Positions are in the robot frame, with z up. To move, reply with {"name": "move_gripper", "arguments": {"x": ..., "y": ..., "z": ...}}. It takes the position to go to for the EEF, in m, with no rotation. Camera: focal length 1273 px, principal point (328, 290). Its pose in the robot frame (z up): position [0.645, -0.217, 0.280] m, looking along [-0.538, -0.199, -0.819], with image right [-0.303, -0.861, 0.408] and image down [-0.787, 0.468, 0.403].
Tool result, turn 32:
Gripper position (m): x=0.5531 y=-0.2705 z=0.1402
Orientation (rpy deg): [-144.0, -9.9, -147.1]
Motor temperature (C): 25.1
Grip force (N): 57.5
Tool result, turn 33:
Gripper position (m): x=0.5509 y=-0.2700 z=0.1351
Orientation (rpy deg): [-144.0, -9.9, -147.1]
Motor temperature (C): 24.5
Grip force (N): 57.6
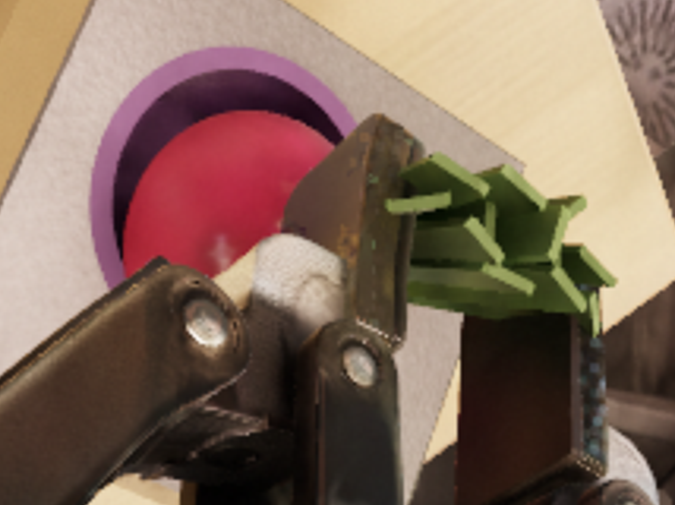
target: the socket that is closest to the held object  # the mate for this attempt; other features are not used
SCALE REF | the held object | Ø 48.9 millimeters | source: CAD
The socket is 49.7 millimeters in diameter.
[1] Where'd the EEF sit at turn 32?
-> x=0.5531 y=-0.2705 z=0.1402
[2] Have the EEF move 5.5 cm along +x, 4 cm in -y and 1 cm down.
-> {"name": "move_gripper", "arguments": {"x": 0.6059, "y": -0.3100, "z": 0.1251}}
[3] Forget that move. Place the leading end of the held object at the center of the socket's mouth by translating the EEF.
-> {"name": "move_gripper", "arguments": {"x": 0.5566, "y": -0.2721, "z": 0.1314}}
